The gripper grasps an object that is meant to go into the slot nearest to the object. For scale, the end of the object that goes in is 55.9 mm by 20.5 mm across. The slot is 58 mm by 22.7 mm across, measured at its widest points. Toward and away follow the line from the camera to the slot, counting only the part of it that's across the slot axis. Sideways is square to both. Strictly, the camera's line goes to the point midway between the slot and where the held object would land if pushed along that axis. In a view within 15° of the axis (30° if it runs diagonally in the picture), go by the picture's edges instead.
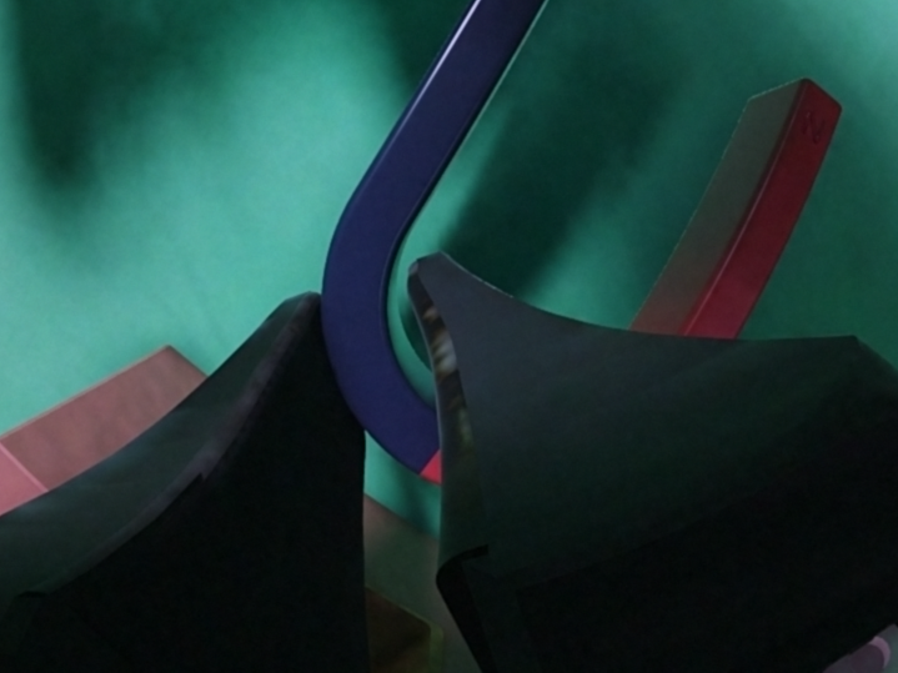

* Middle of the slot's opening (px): (289, 583)
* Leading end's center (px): (418, 449)
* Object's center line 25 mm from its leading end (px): (510, 318)
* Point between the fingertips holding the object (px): (380, 329)
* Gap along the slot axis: 30 mm
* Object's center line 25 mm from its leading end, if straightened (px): (520, 326)
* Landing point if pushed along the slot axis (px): (310, 561)
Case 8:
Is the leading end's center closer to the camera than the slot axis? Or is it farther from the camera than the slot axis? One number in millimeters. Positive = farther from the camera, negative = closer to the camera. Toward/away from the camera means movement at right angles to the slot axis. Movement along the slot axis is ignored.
9
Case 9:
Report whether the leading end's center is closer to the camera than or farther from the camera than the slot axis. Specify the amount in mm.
9 mm farther
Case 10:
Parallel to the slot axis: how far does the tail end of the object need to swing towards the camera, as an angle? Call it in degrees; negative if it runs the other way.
1
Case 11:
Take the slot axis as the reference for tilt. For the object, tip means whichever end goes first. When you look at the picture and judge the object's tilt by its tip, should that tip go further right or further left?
The tip should go further left.
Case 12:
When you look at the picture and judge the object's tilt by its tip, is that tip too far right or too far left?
The tip is too far right.
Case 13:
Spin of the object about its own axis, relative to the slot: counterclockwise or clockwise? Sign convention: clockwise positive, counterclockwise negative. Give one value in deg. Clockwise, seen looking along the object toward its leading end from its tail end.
1
